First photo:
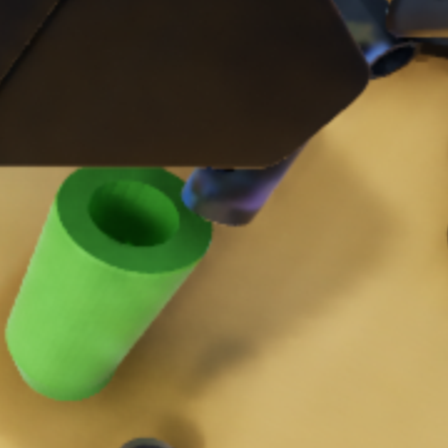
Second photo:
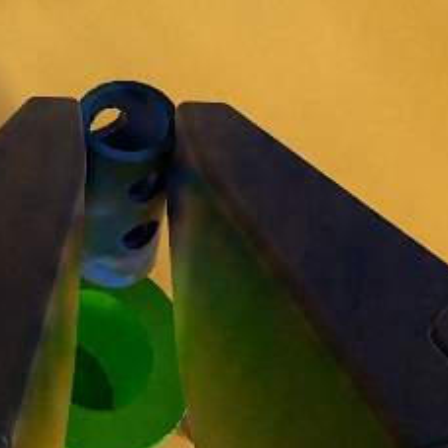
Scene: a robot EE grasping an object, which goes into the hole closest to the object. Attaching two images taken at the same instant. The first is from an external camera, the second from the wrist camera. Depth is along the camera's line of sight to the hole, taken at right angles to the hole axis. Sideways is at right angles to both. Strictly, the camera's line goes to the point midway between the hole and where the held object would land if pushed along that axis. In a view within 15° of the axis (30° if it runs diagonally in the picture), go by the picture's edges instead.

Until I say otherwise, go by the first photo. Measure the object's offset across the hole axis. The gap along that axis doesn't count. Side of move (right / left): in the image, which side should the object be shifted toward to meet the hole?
Left

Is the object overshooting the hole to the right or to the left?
right

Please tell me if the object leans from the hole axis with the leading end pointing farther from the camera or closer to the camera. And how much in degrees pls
16 deg closer

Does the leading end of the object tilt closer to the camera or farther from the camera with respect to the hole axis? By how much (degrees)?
16 deg closer
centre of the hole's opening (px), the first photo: (133, 212)
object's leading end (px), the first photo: (215, 207)
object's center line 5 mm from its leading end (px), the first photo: (238, 171)
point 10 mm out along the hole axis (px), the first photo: (166, 153)
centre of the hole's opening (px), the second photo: (93, 348)
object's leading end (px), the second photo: (111, 249)
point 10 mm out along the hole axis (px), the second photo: (131, 301)
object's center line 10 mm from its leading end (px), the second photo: (120, 180)
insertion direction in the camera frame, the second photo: [-0.25, 0.57, 0.78]
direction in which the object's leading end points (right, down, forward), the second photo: [-0.01, 0.70, 0.72]
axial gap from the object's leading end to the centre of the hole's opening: 2 mm
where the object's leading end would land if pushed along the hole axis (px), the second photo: (103, 261)
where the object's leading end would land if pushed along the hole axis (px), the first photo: (205, 220)

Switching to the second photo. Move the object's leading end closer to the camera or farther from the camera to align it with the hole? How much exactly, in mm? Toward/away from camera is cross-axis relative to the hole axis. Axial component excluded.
8 mm closer

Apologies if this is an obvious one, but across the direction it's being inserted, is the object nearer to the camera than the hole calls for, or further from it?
further
